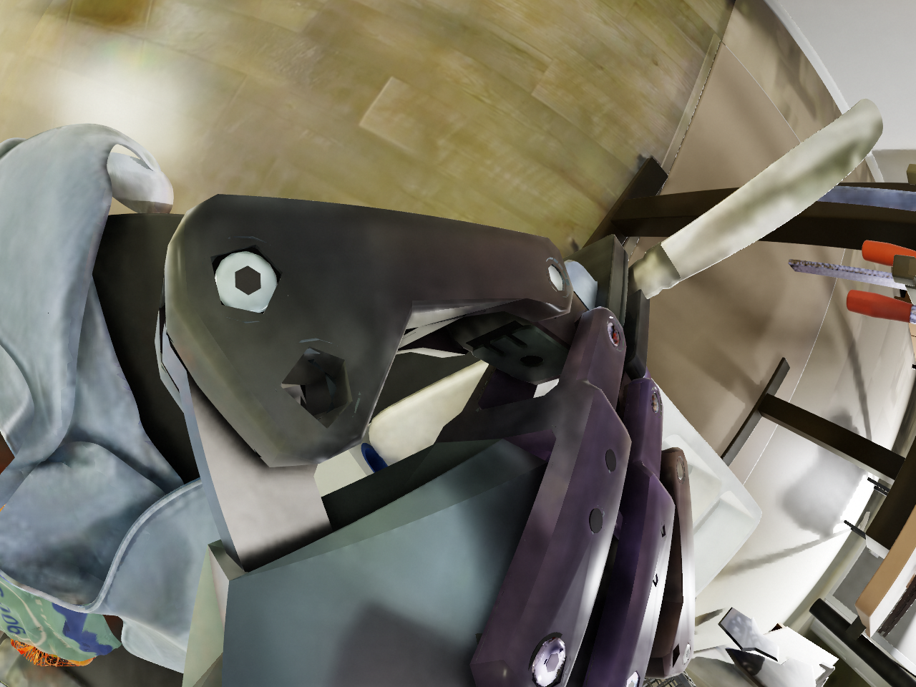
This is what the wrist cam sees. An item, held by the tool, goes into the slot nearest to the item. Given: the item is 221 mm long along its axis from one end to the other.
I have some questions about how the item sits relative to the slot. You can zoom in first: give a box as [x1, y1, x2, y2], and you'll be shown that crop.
[300, 360, 520, 580]
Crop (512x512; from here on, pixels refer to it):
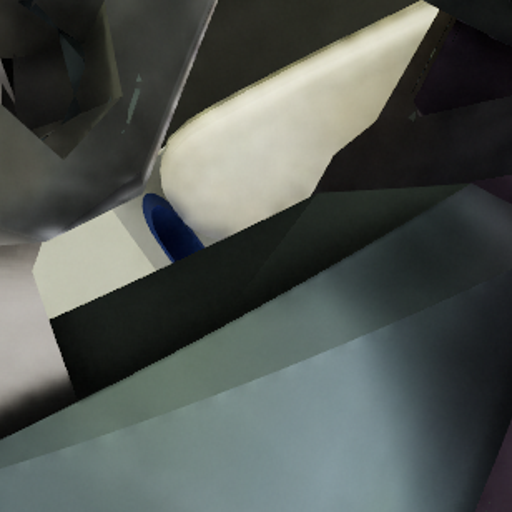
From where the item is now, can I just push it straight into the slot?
No. Tilt the item's tail end 7° to the near side, pivoting on its leading end. Move the item 9 mm toward the bottom of the picture. Then slide it straight in.
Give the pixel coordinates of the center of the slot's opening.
[194, 262]
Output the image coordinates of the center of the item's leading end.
[175, 207]
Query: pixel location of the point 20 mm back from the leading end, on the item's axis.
[263, 155]
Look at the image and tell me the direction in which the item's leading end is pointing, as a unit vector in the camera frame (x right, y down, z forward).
[-0.77, 0.52, 0.37]
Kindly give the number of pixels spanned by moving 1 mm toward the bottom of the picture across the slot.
6.2
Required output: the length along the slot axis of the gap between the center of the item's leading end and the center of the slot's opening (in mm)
2 mm
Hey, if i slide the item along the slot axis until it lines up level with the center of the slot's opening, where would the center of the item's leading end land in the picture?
[166, 212]
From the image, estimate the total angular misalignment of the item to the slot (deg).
7°
